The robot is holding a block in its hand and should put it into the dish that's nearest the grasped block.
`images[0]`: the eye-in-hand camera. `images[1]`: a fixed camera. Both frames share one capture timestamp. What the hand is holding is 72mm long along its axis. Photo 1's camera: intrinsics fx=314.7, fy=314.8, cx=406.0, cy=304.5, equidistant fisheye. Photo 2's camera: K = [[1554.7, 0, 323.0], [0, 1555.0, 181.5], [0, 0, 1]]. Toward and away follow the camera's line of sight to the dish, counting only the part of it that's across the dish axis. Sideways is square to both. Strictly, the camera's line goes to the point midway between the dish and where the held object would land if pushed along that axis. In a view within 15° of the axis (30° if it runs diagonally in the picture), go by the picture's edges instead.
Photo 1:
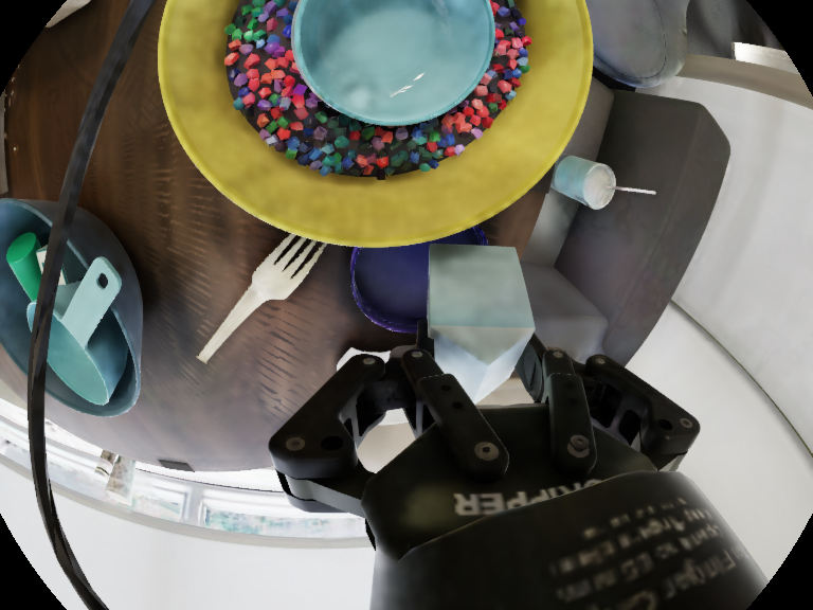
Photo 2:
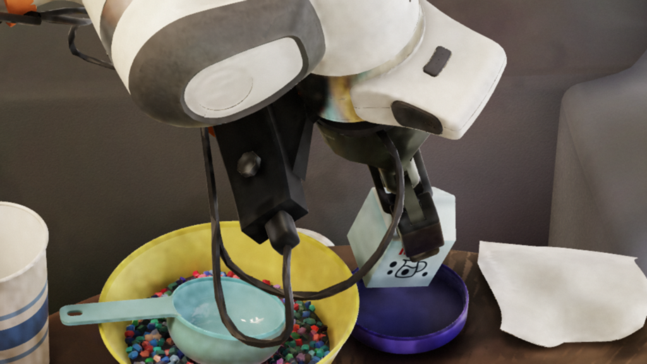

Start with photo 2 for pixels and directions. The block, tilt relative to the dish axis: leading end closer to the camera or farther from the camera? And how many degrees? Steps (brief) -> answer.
Leading end at (387, 261)
20 mm back along its center line: (396, 244)
If it were straight, that would be at (386, 239)
The difference has a component of 2.9 px closer to the camera
At about 0.89 px/mm, that's 2.9 / 0.89 = 3.3 mm
Its rear end leans asin(3.3 / 20) = 9° that way, so its leading end points farther from the camera
Answer: 9 degrees farther

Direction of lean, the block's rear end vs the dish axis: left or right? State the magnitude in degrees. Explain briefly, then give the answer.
Leading end at (387, 261)
20 mm back along its center line: (396, 244)
If it were straight, that would be at (386, 239)
The difference has a component of 9.7 px right
At about 1.4 px/mm, that's 9.7 / 1.4 = 6.9 mm
Its rear end leans asin(6.9 / 20) = 20° that way, so its leading end points left
Answer: 20 degrees right

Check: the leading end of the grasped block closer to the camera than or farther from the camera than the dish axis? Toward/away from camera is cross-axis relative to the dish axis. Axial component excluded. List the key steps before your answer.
Photo 2: leading end at (387, 261), dish at (404, 295)
Photo 1: leading end at (467, 276), dish at (423, 275)
Let g be the gap along the axis, d the offset away from photo 2's camera, and s the offset to the right in photo 2
s ≈ -12.2 mm
In photo 2 it looks 24.5 mm out along the axis: 0.75 g + 0.66 d = 24.5
In photo 1 it looks 23.7 mm across the axis (right is positive): 0.75 d - 0.66 s = 23.7
Solving: g = 14.3 mm, d = 20.9 mm
Answer: farther
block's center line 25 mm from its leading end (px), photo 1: (470, 309)
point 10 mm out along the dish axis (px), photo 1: (427, 283)
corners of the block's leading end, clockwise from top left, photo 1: (428, 241), (515, 246), (498, 304), (427, 301)
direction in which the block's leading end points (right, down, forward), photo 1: [0.07, -0.78, 0.62]
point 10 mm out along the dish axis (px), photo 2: (404, 284)
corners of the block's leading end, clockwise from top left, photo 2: (346, 235), (408, 234), (428, 286), (364, 289)
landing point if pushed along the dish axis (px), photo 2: (387, 276)
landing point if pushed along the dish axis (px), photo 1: (460, 265)
